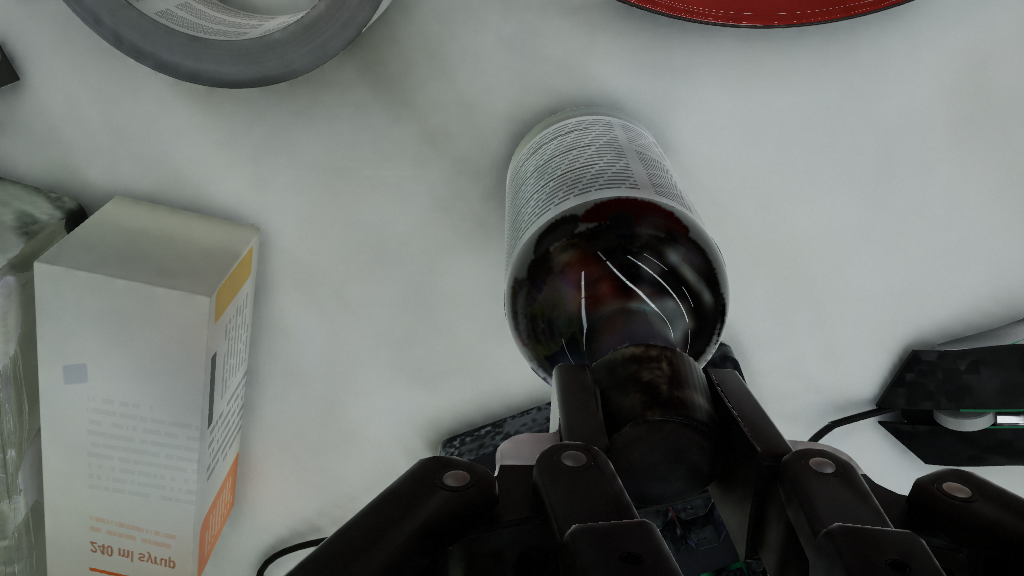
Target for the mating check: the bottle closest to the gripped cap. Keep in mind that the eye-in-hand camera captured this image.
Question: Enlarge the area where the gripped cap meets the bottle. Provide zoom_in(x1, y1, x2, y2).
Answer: zoom_in(530, 270, 740, 480)
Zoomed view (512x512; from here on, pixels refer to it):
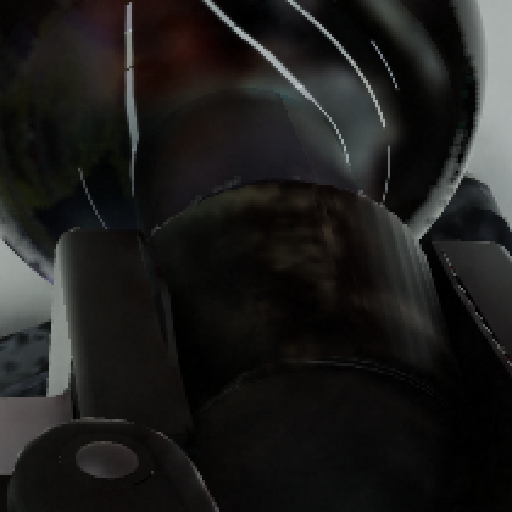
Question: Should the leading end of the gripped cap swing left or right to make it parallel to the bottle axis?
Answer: left
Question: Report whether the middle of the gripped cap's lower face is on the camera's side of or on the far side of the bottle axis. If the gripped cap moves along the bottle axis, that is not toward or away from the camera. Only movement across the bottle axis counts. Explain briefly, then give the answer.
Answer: Leading end at [272, 295], bottle at [267, 283]
Gap along the axis ≈ 5.5 mm
Pushed straight on, it lands at [263, 260]
Its miss has a component of 23.6 px towards the camera
Scale that way ≈ 9.16 px/mm
Offset = 23.6 / 9.16 = 2.6 mm
Final answer: camera's side
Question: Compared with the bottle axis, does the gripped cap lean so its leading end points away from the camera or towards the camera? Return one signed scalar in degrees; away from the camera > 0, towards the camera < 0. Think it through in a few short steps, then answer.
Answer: Leading end at [272, 295]
20 mm back along its center line: [309, 474]
If it were straight, that would be at [312, 444]
The difference has a component of 29.9 px away from the camera
At about 9.96 px/mm, that's 29.9 / 9.96 = 3.0 mm
Its tail end leans asin(3.0 / 20) = 9° that way, so its leading end points towards the camera
Final answer: -9
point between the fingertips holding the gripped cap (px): [267, 327]
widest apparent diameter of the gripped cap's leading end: 313 px
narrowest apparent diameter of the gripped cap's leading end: 219 px
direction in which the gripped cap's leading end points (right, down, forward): [-0.01, -0.59, 0.80]
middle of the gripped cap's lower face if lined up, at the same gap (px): [277, 319]
